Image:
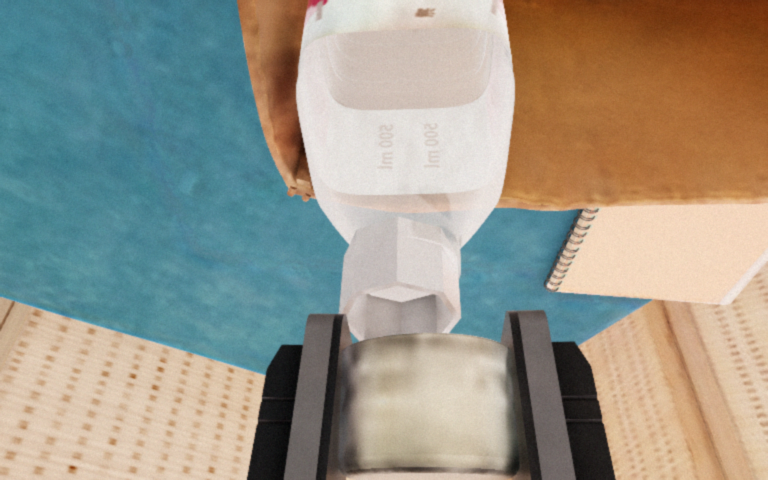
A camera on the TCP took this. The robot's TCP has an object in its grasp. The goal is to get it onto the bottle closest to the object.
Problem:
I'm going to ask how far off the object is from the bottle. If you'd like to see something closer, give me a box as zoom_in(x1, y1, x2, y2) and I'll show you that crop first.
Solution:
zoom_in(250, 10, 720, 480)
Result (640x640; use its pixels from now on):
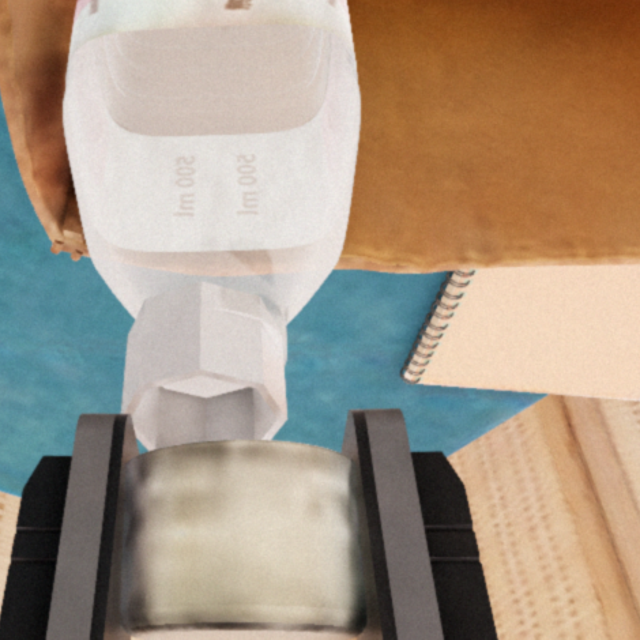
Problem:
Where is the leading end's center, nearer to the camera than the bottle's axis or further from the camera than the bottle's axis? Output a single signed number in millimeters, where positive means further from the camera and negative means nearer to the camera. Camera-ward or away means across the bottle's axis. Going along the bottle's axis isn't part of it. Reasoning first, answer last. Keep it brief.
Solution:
Leading end at (239, 472), bottle at (203, 419)
Gap along the axis ≈ 14.7 mm
Pushed straight on, it lands at (236, 385)
Its miss has a component of 33.8 px nearer to the camera
Scale that way ≈ 3.72 px/mm
Offset = 33.8 / 3.72 = 9.1 mm
Answer: -9.1
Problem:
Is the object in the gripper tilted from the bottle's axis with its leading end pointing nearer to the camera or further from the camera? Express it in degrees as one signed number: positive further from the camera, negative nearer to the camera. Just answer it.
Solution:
-16
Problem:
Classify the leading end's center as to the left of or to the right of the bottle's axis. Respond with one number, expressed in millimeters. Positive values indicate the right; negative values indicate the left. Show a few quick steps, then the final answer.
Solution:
Leading end at (239, 472), bottle at (203, 419)
Gap along the axis ≈ 14.7 mm
Pushed straight on, it lands at (236, 385)
Its miss has a component of 33.3 px to the right
Scale that way ≈ 6.48 px/mm
Offset = 33.3 / 6.48 = 5.1 mm
Answer: 5.1
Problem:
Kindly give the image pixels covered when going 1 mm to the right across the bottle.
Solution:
6.3
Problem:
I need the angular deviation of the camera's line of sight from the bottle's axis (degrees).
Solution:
56 degrees
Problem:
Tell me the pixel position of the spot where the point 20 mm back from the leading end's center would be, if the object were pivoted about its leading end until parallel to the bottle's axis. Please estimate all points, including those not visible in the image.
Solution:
(243, 616)
